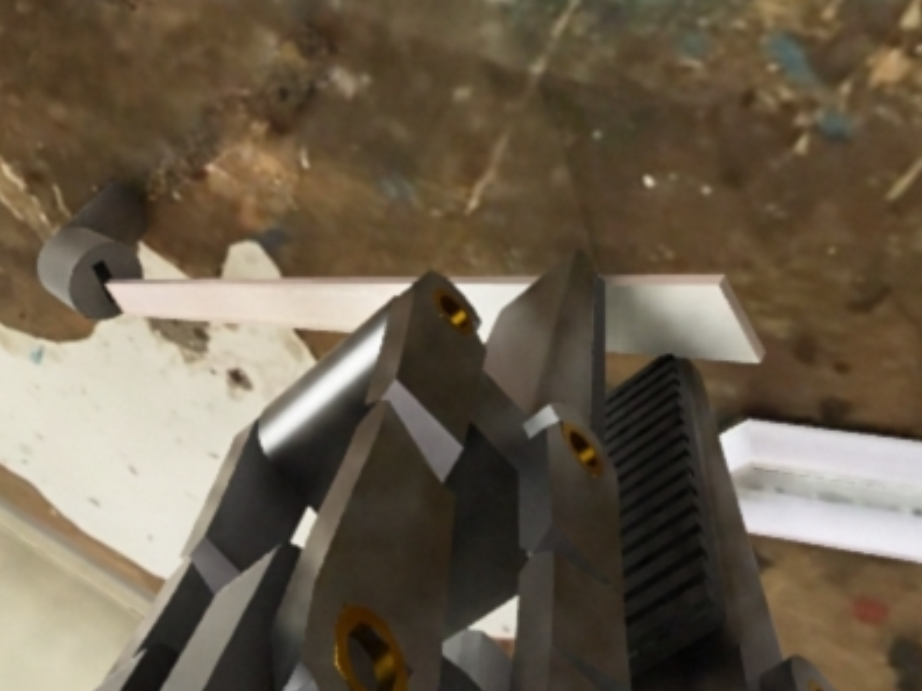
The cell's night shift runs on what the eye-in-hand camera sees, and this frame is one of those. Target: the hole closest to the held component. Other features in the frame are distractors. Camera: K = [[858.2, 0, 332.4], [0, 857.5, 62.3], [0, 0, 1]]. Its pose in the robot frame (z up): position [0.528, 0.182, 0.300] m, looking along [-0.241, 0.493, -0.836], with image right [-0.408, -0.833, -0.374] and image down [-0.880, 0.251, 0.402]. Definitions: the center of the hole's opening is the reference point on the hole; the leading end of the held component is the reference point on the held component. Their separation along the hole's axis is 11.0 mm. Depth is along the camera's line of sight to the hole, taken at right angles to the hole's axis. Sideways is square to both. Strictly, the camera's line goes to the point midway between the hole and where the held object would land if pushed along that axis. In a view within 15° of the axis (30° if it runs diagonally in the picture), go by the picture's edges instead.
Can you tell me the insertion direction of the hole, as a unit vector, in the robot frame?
[0.00, 0.88, -0.48]

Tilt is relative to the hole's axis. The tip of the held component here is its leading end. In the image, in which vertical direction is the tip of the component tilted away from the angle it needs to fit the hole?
Down

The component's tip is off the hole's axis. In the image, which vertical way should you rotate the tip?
Up

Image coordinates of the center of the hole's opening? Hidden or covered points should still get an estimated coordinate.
(107, 281)

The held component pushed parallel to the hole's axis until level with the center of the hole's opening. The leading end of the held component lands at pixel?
(109, 292)

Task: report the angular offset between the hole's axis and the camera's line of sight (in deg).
22°

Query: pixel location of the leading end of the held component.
(117, 297)

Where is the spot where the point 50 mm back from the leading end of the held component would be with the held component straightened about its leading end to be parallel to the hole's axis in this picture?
(164, 325)

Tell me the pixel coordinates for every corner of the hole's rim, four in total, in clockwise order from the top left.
(91, 266), (102, 259), (122, 296), (111, 303)

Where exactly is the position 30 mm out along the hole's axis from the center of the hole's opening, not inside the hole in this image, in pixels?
(132, 295)

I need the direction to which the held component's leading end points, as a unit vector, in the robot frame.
[-0.13, 0.92, -0.36]

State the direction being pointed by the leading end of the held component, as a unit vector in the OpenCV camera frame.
[-0.58, 0.20, 0.79]

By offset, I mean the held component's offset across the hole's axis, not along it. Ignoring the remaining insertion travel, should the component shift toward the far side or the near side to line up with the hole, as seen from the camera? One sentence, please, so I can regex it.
It should shift toward the near side.

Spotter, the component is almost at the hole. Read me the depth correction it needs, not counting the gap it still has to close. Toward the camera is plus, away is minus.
+3 mm

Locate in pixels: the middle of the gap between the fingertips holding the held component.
(596, 350)
